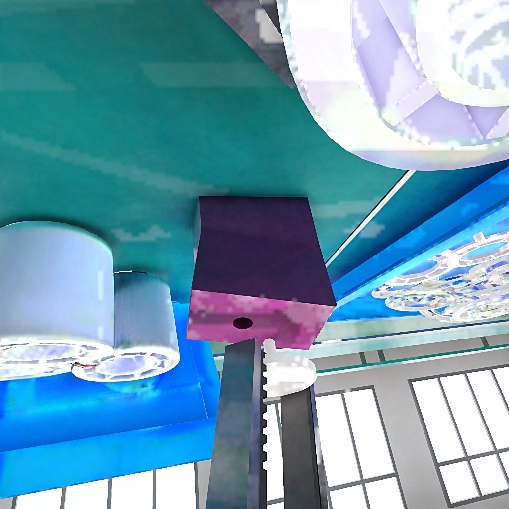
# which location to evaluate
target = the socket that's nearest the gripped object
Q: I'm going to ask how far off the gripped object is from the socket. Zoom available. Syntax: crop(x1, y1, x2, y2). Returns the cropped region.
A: crop(190, 310, 320, 440)
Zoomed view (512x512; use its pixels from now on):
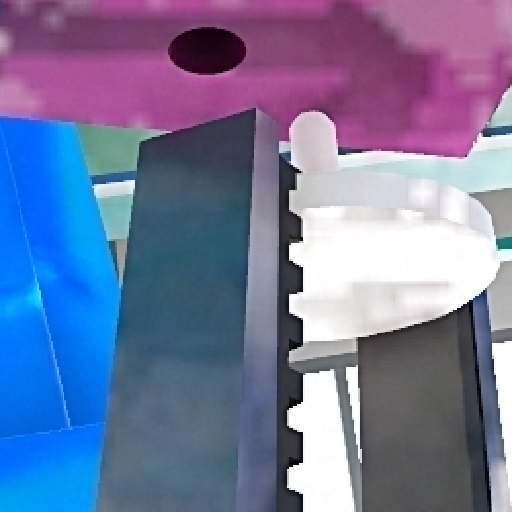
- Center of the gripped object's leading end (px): (311, 118)
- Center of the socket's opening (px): (207, 51)
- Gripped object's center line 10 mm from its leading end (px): (319, 214)
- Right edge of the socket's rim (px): (246, 50)
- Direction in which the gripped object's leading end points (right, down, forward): [-0.04, -0.73, 0.68]
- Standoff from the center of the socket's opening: 1 mm
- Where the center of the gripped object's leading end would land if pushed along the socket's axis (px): (311, 110)
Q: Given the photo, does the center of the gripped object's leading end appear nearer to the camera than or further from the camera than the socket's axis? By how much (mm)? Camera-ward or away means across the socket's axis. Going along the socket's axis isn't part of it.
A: 11 mm further
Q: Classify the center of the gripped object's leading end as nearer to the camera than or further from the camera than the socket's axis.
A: Further
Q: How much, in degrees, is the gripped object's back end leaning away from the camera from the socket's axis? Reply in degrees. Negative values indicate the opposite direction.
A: 5.1
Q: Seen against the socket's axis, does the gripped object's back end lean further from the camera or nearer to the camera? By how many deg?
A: 5.1° further
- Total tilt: 5.2°
